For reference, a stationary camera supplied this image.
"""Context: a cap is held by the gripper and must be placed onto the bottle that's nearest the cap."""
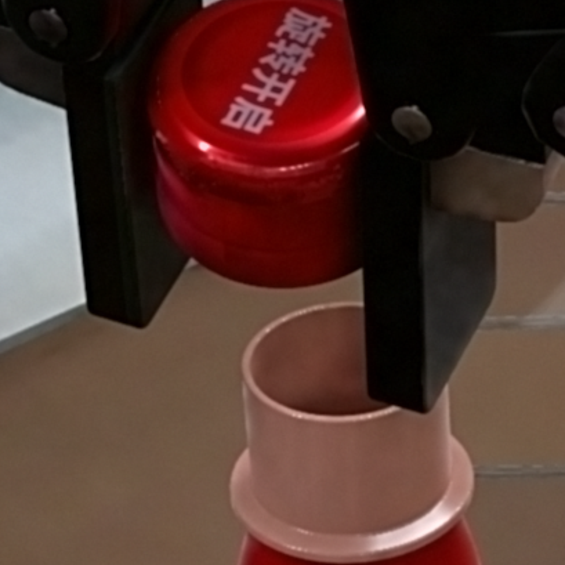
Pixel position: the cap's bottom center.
(288, 191)

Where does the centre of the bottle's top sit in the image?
(343, 358)

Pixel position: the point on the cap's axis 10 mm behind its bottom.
(282, 130)

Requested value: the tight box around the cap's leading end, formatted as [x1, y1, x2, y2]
[158, 95, 417, 291]

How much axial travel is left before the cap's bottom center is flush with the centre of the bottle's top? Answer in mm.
29.7 mm

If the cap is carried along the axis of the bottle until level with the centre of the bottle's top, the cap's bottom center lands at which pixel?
(308, 412)

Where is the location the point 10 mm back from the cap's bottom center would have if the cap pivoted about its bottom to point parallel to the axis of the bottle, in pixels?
(281, 113)

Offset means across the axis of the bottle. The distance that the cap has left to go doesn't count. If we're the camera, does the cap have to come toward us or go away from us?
away from us

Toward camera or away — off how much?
10.0 mm toward the camera.

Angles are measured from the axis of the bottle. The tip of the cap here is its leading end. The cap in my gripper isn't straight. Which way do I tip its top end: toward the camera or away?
Away from the camera.

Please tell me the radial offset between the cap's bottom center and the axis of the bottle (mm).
11.0

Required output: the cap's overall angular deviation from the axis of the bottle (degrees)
16
